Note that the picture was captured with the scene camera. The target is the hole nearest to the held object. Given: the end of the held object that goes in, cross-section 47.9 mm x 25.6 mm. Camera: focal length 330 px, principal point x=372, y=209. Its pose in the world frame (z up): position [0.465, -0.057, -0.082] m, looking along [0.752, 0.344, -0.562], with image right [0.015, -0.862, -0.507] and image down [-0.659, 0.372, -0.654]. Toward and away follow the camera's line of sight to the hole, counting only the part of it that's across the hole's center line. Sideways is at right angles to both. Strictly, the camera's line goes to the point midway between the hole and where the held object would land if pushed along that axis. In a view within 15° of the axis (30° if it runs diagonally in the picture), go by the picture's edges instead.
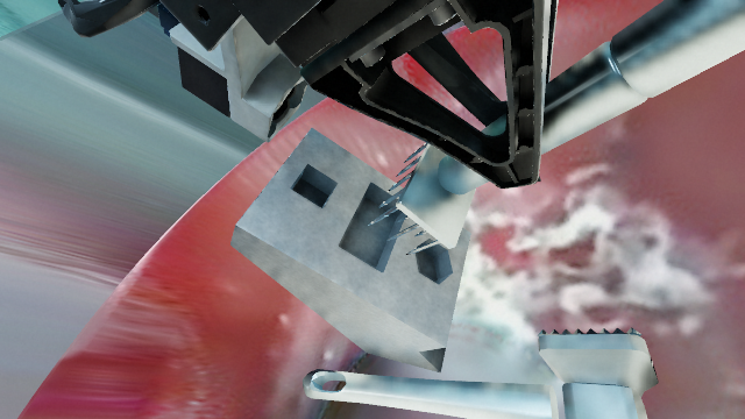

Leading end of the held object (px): x=404, y=205
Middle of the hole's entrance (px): x=376, y=224
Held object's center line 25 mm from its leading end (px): x=435, y=187
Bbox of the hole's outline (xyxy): [337, 181, 409, 273]
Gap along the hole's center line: 35.0 mm
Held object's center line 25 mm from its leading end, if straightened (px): x=432, y=181
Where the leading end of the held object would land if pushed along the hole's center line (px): x=375, y=231
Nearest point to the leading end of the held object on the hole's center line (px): x=406, y=198
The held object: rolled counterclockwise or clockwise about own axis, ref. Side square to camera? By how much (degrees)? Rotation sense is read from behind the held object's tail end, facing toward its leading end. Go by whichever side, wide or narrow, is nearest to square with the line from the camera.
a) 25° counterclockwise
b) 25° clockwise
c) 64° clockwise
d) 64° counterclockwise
a
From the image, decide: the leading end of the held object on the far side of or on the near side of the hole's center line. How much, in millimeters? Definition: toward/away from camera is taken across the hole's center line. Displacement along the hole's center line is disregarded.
4.2 mm to the near side
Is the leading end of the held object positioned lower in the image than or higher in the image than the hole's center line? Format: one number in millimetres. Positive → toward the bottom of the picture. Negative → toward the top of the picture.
2.6
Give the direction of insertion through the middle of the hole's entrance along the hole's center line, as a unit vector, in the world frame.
[0.30, 0.81, -0.51]
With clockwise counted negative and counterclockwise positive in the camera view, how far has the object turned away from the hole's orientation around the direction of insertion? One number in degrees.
-3°
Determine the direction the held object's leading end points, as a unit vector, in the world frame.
[0.38, 0.82, -0.43]
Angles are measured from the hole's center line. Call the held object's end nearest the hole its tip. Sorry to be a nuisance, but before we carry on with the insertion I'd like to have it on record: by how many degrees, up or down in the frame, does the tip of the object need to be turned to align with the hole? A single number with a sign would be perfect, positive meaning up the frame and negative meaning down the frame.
-6°
